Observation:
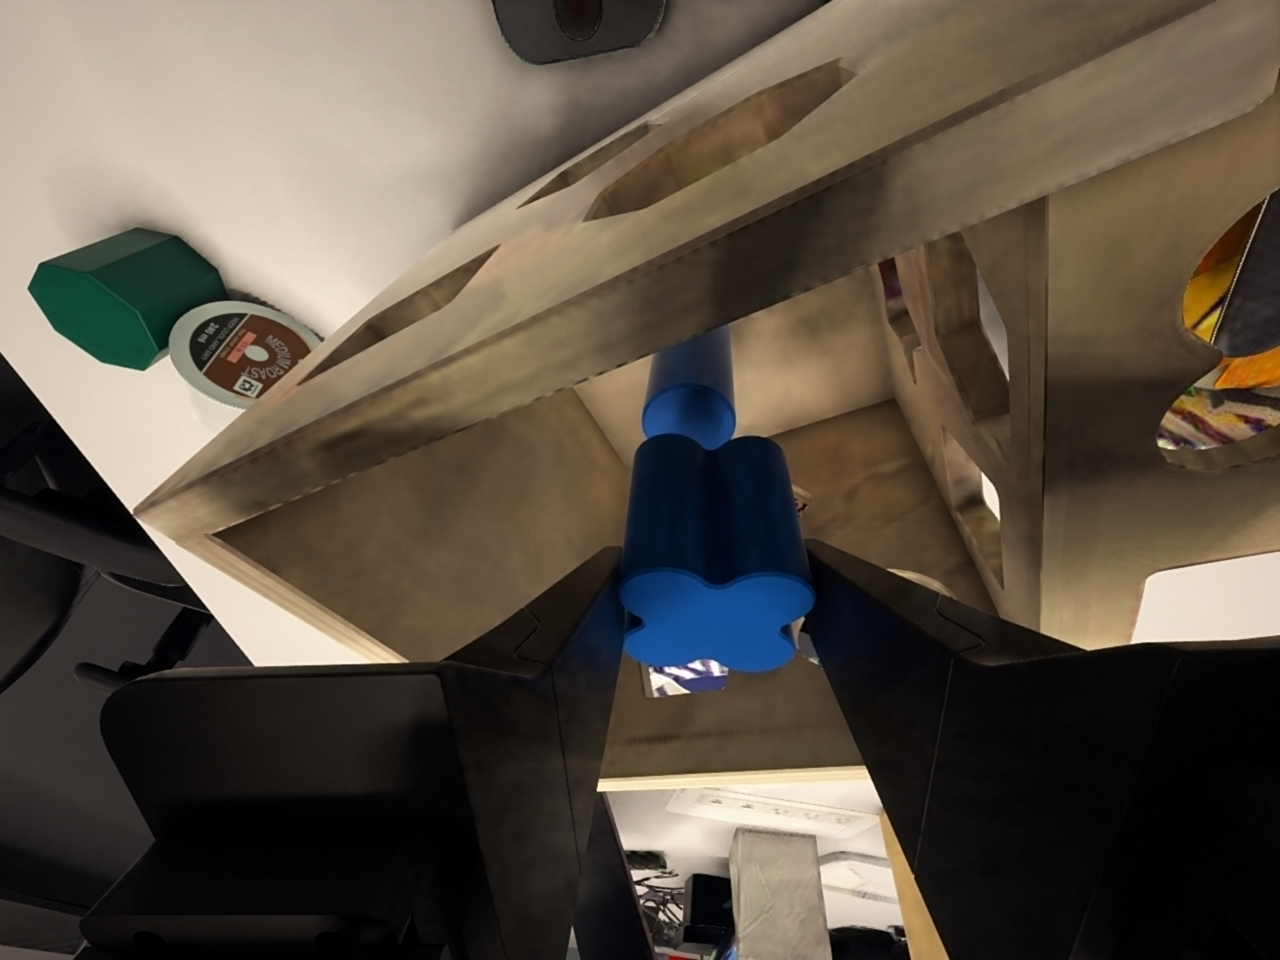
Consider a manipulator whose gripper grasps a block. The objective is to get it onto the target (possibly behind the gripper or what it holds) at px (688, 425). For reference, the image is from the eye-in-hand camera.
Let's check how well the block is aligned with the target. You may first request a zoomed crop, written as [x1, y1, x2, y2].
[420, 300, 840, 720]
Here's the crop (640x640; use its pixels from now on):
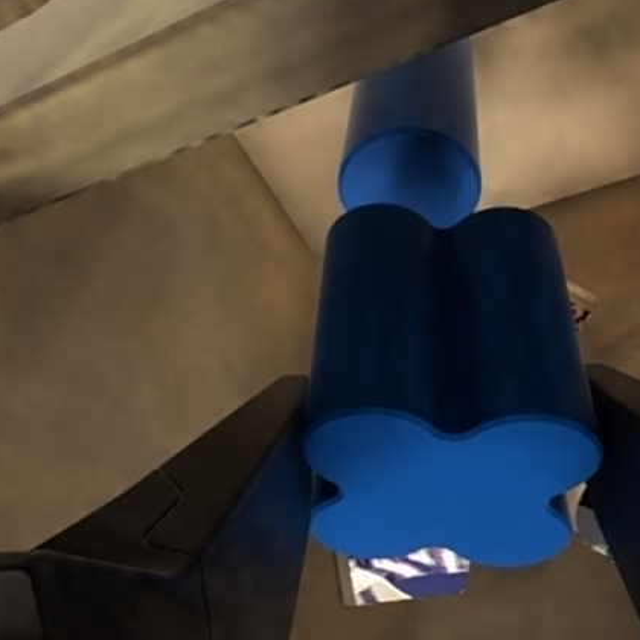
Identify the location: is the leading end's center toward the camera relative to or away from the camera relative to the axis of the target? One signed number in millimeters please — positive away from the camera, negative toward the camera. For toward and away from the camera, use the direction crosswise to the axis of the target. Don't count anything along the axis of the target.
-3.2
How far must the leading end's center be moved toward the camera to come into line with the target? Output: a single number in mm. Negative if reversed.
-3.2
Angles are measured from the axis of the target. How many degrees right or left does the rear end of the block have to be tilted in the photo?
2° left.
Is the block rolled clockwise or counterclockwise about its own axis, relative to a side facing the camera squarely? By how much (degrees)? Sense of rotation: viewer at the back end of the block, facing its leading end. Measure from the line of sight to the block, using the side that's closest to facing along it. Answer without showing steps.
Clockwise, 5°
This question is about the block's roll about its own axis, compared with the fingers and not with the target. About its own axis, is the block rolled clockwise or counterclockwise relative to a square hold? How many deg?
Clockwise, 3°
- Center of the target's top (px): (408, 191)
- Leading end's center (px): (435, 288)
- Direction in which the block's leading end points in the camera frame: [0.07, -0.68, 0.73]
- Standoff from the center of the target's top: 31.1 mm
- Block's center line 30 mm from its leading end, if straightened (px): (435, 438)
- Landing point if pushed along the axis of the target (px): (436, 179)
